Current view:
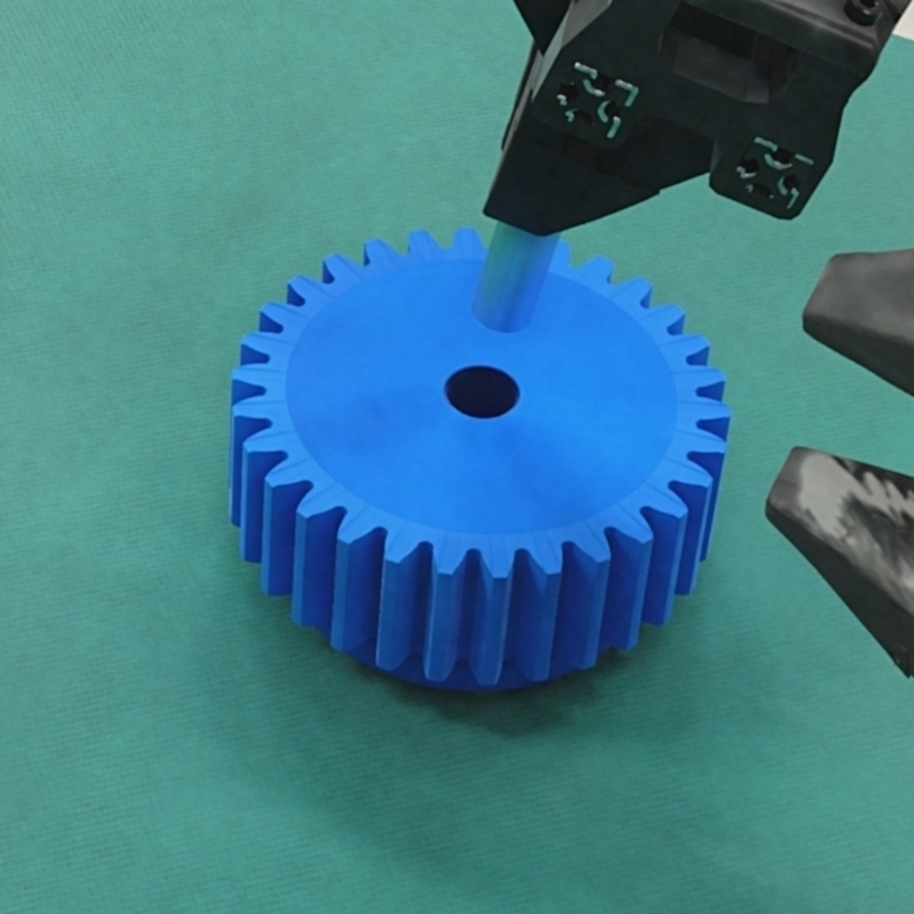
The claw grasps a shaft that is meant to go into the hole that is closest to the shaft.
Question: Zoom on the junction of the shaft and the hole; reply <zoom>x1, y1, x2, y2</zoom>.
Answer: <zoom>340, 130, 630, 420</zoom>
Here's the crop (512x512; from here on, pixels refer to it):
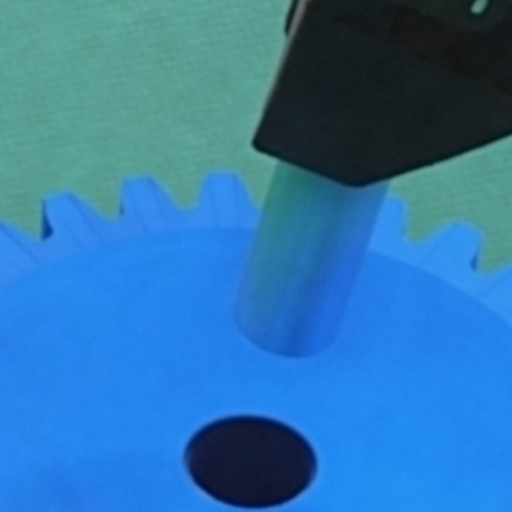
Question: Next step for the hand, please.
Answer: Tilt the shaft's top 9.1° left, pivoting on its leading end. Move the shaft 2 mm left and 3 mm to the near side. Then slide it straight in.
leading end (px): [284, 319]
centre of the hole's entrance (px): [250, 460]
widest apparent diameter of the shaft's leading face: 111 px
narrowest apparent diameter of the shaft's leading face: 75 px
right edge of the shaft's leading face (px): [338, 331]
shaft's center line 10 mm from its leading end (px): [306, 254]
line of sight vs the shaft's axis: 47.2°
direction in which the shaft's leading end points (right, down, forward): [-0.22, 0.67, 0.71]
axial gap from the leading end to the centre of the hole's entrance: 19 mm
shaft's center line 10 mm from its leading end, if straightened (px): [291, 251]
